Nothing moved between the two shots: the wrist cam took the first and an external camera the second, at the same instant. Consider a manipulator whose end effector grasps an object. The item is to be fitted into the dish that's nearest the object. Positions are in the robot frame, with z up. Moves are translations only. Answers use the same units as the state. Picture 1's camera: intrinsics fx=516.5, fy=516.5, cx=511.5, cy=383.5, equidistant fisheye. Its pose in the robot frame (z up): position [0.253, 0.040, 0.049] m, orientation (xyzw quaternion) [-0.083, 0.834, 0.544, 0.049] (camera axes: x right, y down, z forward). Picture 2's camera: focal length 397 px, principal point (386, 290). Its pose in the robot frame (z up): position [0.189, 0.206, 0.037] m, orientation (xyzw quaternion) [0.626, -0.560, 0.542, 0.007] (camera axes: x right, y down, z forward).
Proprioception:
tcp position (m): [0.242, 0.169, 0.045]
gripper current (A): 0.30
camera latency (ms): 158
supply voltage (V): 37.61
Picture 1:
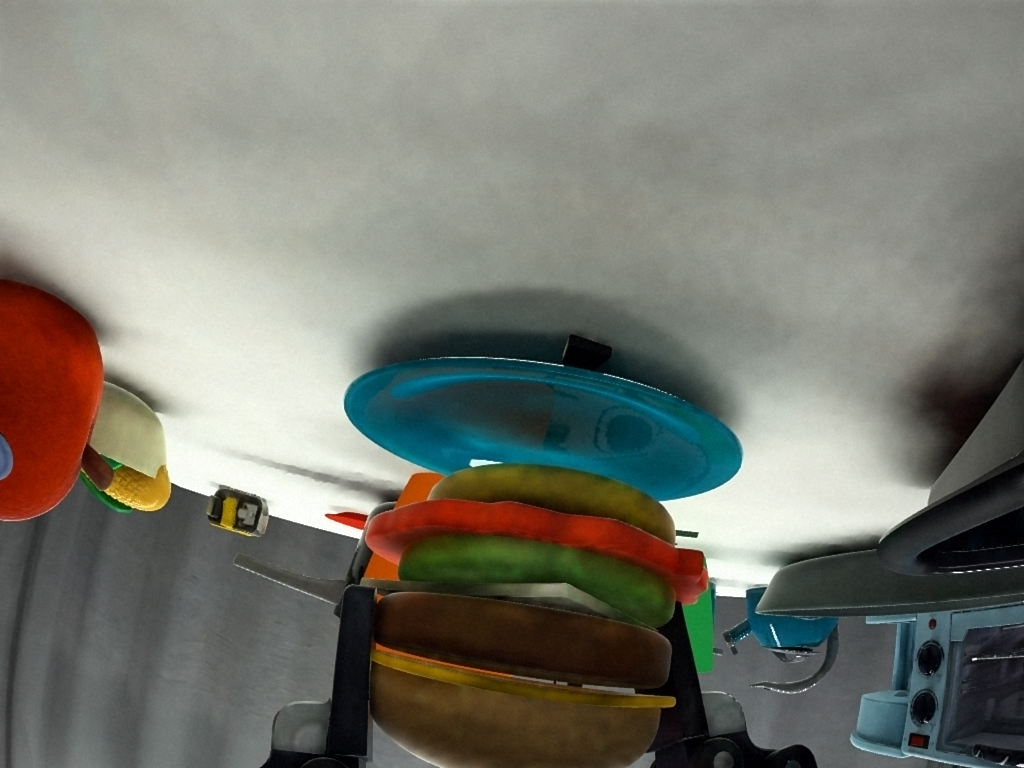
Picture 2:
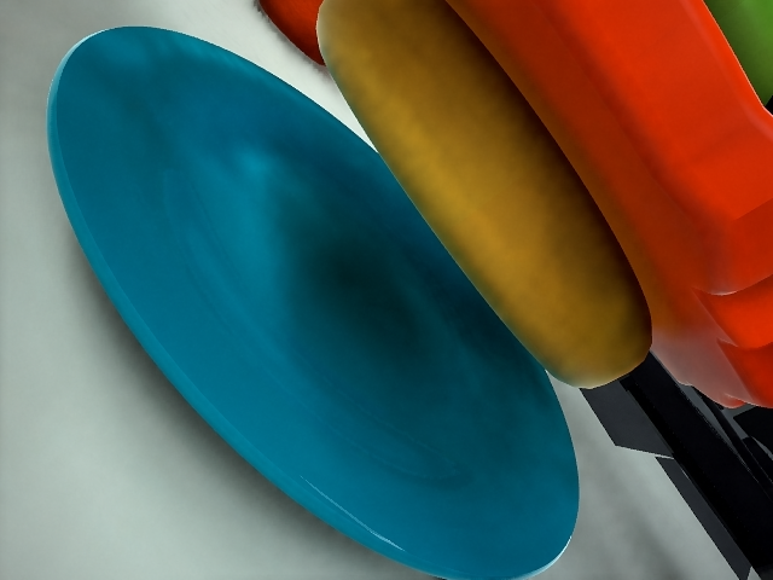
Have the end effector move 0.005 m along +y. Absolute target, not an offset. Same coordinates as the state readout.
[0.242, 0.174, 0.045]
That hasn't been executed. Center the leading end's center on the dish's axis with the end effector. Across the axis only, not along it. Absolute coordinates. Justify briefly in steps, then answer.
Now at [0.242, 0.169, 0.045]
Move by [0.006, -0.003, 0.000]
x: 0.242 + 0.006 = 0.248
y: 0.169 - 0.003 = 0.166
z: 0.045 + 0.000 = 0.045
So: [0.248, 0.166, 0.045]
